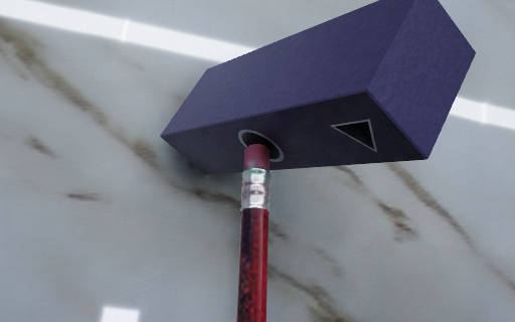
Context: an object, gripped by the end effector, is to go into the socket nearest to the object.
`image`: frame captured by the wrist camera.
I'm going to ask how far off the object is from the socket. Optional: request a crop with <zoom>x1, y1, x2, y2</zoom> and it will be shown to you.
<zoom>130, 80, 320, 270</zoom>
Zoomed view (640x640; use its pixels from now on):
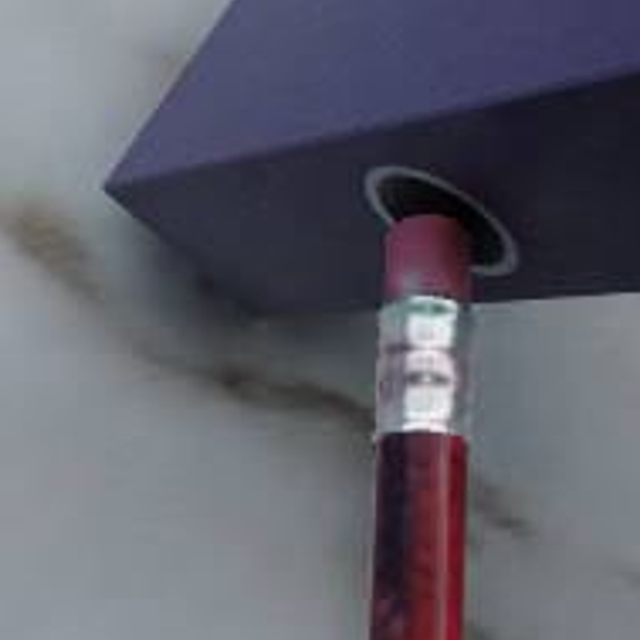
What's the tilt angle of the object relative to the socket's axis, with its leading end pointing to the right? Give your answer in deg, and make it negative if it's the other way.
-26
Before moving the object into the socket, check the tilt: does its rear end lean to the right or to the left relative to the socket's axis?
Right
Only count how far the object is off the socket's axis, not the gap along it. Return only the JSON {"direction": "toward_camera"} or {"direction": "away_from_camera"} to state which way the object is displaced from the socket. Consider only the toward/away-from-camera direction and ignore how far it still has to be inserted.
{"direction": "toward_camera"}
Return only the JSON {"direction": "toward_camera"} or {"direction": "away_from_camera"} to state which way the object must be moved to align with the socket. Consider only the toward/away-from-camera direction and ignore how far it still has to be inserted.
{"direction": "away_from_camera"}
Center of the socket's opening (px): (440, 221)
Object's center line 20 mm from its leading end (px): (422, 453)
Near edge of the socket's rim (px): (456, 195)
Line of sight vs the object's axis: 64°
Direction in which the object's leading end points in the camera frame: [0.03, -0.91, 0.42]
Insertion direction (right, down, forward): [0.48, -0.79, 0.38]
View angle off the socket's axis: 66°
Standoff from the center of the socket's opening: 2 mm
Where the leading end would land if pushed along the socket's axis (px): (441, 210)
